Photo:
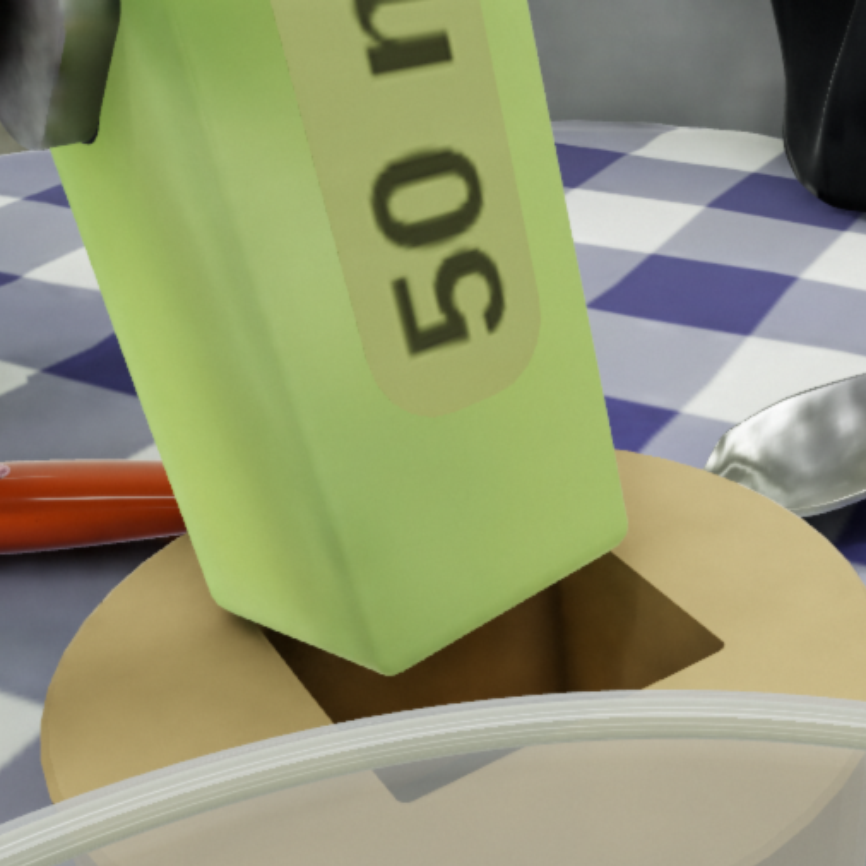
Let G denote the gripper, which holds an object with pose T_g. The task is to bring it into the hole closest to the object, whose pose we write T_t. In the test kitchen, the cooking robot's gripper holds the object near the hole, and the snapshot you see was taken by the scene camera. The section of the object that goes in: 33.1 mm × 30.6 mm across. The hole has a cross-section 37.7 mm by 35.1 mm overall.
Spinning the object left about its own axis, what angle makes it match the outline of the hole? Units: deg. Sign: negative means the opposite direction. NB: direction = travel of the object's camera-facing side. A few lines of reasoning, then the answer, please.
Across its bottom, its midline runs from x=302, y=652 to x=539, y=524
Matched to the hole, that would run from x=288, y=643 to x=555, y=530
So it's rolled about 11° right
Final answer: 11

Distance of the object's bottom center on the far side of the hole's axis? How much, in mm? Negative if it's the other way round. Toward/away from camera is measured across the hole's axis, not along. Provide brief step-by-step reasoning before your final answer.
Bottom at x=430, y=583, hole at x=488, y=630
Gap along the axis ≈ 3.3 mm
Pushed straight in, it lands at x=434, y=609
Its miss has a component of 27.3 px to the far side
Scale that way ≈ 5.59 px/mm
Offset = 27.3 / 5.59 = 4.9 mm
Final answer: 4.9

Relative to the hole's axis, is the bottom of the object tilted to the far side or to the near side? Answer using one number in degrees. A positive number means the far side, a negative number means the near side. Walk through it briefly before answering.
If it were straight, the object would be seen about 56° from end-on
It's seen about 65° from end-on
Its upper end leans 65 - 56 = 9° to the far side, so its bottom points to the near side
Final answer: -9

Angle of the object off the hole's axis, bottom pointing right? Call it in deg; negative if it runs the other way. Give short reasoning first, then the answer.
Bottom at x=430, y=583
50 mm back along its center line: x=295, y=79
If it were straight, that would be at x=366, y=87
The difference has a component of 74.1 px left
At about 12.38 px/mm, that's 74.1 / 12.38 = 6.0 mm
Its upper end leans asin(6.0 / 50) = 7° that way, so its bottom points right
Final answer: 7
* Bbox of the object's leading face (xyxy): [222, 502, 631, 692]
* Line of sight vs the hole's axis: 53°
